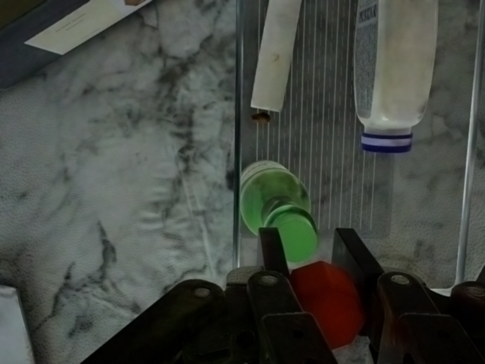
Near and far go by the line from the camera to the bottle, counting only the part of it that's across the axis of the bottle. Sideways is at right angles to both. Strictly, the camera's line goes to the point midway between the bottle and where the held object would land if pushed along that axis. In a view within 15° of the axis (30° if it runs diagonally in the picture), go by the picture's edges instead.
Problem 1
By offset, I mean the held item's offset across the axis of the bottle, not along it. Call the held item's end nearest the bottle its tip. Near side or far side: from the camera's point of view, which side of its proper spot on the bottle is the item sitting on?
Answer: Near side

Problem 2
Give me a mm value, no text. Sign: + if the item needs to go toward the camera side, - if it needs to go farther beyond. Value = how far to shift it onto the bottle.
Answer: -7

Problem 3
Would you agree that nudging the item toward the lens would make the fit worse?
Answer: Yes

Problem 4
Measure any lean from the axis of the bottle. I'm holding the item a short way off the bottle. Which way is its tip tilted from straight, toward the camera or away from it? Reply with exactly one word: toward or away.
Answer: toward

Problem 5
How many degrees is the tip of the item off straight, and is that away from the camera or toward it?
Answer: 9°, toward the camera

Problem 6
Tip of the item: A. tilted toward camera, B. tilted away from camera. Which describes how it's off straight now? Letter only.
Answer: A

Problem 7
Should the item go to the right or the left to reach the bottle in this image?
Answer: The right

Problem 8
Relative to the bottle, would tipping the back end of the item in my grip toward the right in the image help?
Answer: Yes
